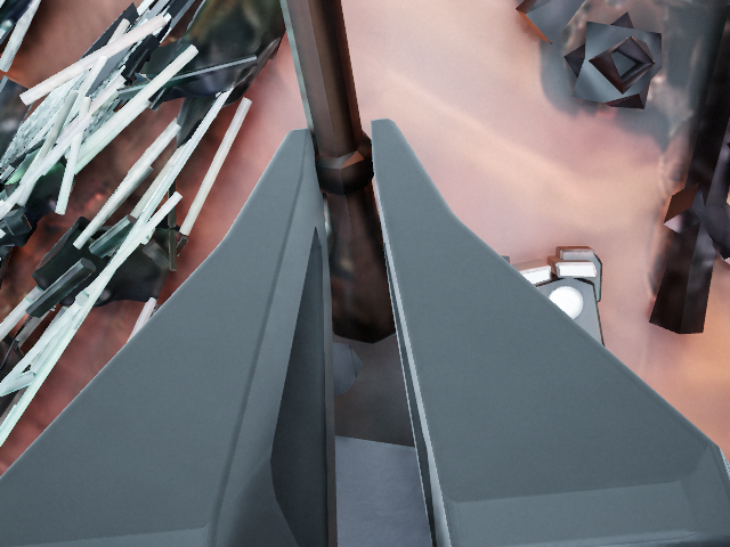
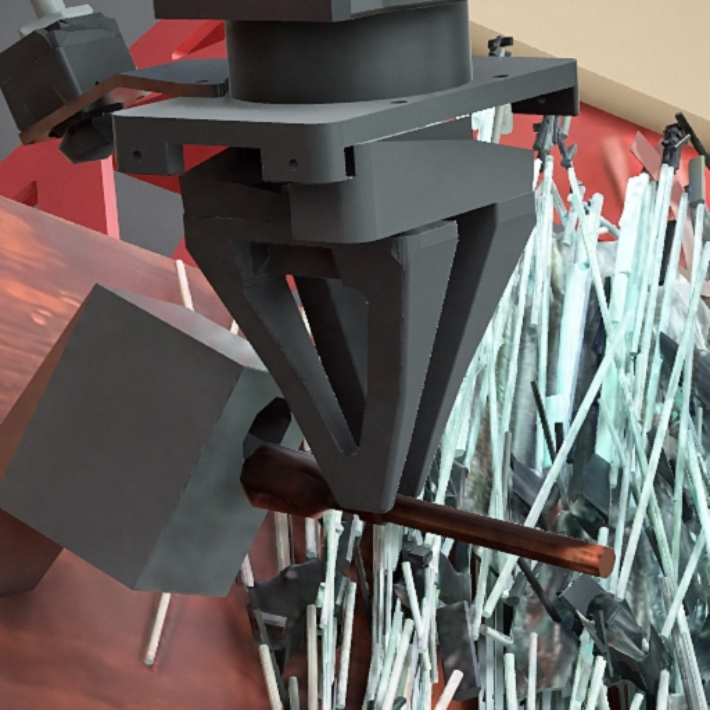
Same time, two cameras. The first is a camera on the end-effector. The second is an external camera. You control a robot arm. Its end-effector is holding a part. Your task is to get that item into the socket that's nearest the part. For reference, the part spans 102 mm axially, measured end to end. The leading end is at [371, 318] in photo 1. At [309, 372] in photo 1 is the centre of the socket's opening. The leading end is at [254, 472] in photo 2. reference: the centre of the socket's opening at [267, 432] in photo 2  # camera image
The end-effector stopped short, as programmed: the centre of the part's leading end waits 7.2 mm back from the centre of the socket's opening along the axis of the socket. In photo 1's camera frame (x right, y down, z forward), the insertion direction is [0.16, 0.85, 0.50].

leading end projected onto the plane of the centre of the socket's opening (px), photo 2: [232, 459]
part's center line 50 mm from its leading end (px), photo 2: [419, 515]
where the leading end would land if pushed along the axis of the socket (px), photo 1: [377, 349]
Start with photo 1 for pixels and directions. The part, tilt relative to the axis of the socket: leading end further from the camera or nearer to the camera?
further
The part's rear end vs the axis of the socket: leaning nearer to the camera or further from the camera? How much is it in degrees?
nearer, 16°
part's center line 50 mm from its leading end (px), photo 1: [327, 91]
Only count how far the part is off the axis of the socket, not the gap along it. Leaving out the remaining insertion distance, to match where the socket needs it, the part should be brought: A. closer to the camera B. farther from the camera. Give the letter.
A
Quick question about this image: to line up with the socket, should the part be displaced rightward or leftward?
It should be displaced leftward.
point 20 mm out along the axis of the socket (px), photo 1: [287, 281]
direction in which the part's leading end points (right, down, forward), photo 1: [0.13, 0.68, 0.72]
